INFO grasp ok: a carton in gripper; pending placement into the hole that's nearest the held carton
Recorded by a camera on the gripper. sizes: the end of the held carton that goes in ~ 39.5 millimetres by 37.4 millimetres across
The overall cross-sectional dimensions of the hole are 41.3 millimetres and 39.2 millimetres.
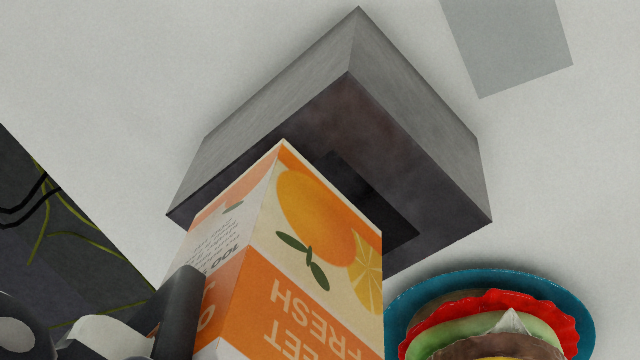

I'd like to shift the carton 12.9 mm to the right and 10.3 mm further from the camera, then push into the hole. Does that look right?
Not yet. Swing the carton's tail end 8 degrees further from the camera, pivoting on its leading end. Then make that move, and slide it straight in.
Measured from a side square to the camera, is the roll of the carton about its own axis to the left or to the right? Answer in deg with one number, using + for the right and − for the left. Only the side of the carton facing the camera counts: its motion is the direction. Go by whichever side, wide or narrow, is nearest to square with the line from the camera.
+33
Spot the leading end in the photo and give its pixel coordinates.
(287, 223)
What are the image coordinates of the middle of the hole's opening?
(331, 223)
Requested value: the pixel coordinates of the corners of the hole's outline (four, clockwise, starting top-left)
(243, 213), (332, 149), (421, 234), (330, 285)
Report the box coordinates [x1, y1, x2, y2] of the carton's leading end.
[194, 137, 382, 296]
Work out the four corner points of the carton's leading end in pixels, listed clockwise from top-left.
(194, 215), (283, 137), (382, 231), (291, 296)
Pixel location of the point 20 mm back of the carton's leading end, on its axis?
(277, 266)
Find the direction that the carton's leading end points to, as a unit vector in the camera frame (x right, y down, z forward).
[0.09, -0.48, 0.87]
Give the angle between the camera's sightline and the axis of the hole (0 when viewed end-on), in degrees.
42
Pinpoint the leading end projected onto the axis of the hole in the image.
(326, 256)
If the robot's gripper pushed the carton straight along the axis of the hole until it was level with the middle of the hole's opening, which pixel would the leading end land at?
(295, 191)
